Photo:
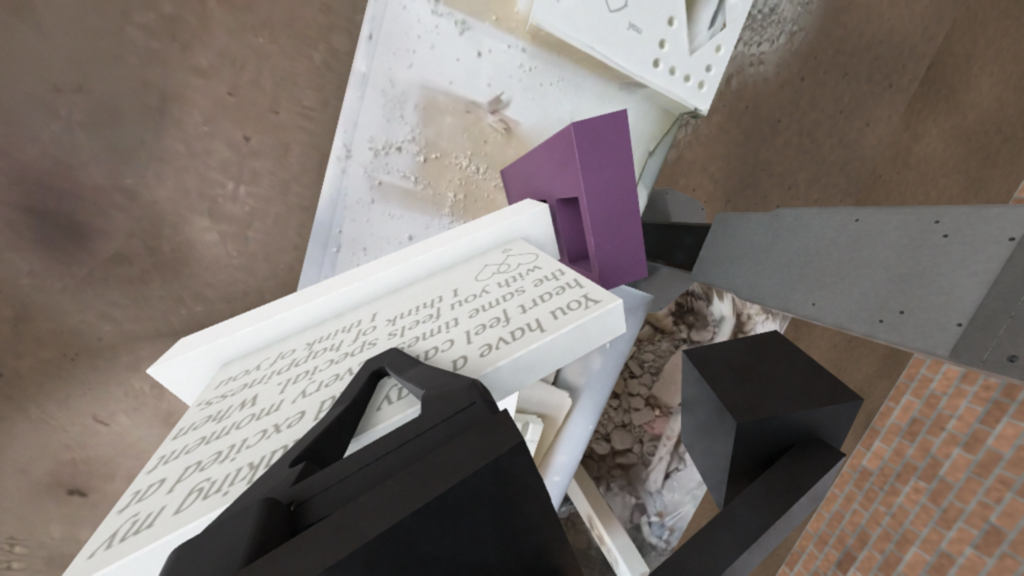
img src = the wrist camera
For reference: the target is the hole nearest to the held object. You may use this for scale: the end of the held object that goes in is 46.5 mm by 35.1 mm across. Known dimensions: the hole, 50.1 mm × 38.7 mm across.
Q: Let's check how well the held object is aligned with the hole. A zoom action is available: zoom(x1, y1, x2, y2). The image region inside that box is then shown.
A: zoom(330, 50, 660, 380)
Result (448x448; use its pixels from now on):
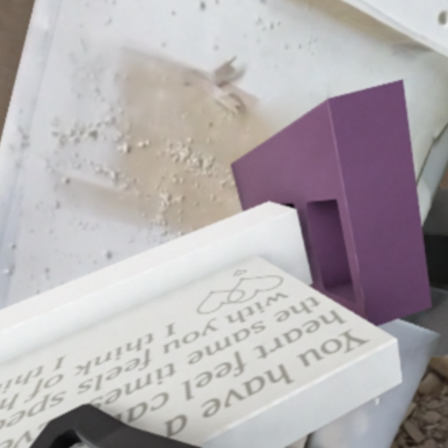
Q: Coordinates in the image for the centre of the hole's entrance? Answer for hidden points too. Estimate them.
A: [292, 243]
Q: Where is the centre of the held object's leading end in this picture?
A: [291, 241]
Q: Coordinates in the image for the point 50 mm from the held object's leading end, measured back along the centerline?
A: [216, 274]
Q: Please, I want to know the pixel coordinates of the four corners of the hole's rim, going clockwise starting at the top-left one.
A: [274, 204], [293, 203], [311, 284], [291, 275]
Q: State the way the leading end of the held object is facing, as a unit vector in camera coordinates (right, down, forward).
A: [0.89, -0.42, 0.21]
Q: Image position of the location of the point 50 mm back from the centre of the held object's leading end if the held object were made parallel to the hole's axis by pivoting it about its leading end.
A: [212, 265]
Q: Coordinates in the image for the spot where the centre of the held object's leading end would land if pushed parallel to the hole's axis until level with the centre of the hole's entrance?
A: [300, 239]
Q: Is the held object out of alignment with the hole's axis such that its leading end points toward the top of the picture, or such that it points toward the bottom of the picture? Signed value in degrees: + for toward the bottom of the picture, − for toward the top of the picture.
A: -6
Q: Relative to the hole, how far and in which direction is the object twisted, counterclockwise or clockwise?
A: It's twisted 11° clockwise.
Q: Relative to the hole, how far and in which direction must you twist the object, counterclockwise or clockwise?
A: Twist it 11° counterclockwise.
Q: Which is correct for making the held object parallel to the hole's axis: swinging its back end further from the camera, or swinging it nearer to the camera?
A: further
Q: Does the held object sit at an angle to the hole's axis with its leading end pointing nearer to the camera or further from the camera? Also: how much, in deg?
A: further, 5°
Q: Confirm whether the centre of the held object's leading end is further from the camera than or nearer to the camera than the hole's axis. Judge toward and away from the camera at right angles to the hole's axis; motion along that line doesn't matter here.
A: nearer
